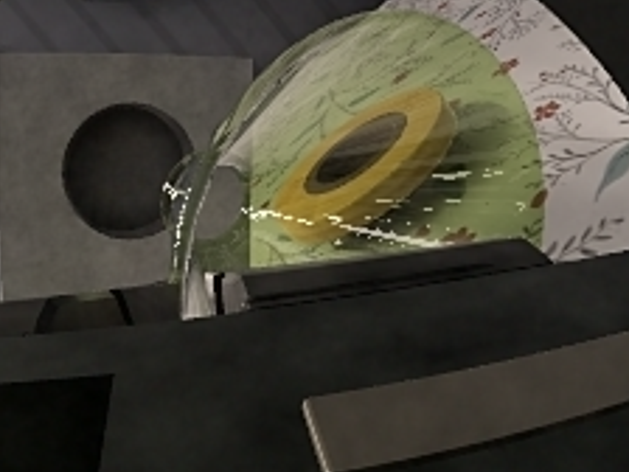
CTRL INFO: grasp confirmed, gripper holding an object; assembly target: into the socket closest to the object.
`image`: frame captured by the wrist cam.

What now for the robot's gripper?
Tilt the object's back end 14° left and 5° up in the image, pivoting on its leading end. Move the object 21.3 mm left and 8.4 mm up in the image. Then slide it straight in.
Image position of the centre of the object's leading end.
[207, 200]
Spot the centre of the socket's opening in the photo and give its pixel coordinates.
[130, 171]
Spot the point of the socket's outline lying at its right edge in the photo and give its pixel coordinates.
[197, 169]
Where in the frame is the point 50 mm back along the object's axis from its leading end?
[310, 237]
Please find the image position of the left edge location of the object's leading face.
[159, 204]
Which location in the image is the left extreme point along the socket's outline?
[61, 173]
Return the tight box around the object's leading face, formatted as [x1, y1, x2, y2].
[159, 148, 251, 250]
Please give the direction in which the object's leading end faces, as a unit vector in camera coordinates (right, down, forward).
[-0.54, -0.18, 0.82]
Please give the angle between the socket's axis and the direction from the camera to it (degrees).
7°
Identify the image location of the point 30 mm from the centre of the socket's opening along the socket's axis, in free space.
[145, 177]
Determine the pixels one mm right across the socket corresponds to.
3.4
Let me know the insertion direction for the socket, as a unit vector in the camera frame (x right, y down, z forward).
[-0.33, -0.12, 0.94]
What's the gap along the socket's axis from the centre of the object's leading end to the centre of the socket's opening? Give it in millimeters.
Hard to tell from nearly end-on: roughly 5 to 25 mm. A look from the side would settle it.
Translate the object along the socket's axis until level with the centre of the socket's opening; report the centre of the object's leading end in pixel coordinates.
[201, 197]
